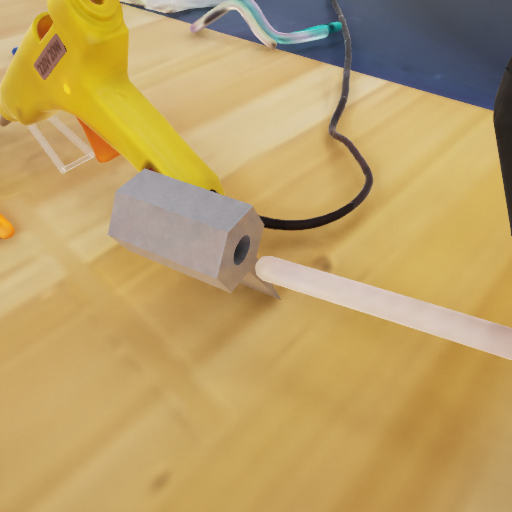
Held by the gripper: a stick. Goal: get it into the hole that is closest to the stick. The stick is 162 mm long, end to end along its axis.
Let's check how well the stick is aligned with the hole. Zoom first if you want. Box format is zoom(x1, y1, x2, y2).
zoom(190, 210, 340, 360)
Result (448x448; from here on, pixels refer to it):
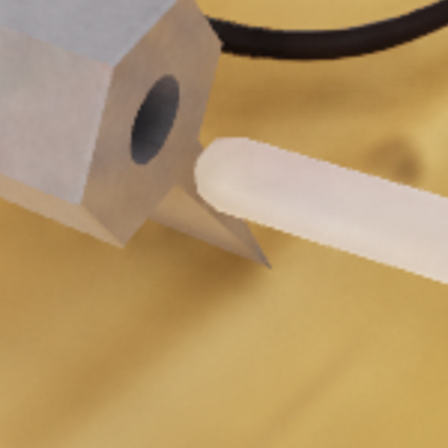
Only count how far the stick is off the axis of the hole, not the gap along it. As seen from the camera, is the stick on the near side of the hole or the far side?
far
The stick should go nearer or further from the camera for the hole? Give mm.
Nearer, 6 mm.
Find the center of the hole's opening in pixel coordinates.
[155, 120]
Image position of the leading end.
[201, 164]
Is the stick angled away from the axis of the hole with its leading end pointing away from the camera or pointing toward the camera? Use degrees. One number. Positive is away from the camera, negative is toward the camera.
3
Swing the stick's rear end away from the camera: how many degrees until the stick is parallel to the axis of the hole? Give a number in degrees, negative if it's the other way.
3
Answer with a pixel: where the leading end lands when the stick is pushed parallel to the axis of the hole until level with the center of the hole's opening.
[169, 152]
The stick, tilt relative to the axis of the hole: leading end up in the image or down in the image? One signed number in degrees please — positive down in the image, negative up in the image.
3
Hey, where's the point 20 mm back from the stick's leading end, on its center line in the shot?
[380, 221]
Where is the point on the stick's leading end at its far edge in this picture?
[213, 169]
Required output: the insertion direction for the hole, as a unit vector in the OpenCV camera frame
[-0.87, -0.33, 0.38]
